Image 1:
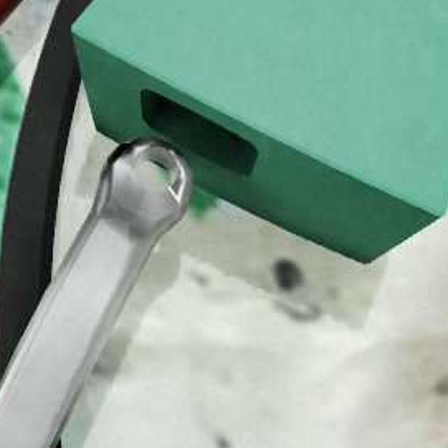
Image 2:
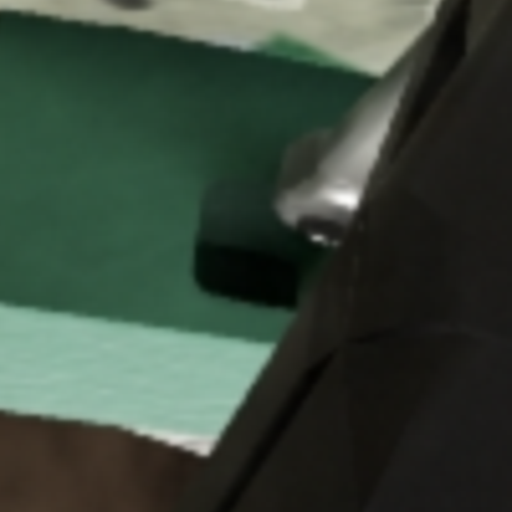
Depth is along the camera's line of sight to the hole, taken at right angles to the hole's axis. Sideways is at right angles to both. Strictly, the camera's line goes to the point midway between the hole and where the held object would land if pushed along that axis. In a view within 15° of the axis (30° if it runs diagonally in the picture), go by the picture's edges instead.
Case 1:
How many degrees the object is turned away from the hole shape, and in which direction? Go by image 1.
10° clockwise
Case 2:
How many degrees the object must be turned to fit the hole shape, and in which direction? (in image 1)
10° counterclockwise
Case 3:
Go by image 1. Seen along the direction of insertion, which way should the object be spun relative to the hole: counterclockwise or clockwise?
It should be spun counterclockwise.
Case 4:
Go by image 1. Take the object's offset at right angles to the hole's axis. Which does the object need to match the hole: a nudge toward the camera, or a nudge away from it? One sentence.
It needs a nudge toward the camera.
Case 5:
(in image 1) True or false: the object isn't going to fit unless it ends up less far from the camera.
True
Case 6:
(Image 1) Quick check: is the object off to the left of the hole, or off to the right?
It's off to the left.
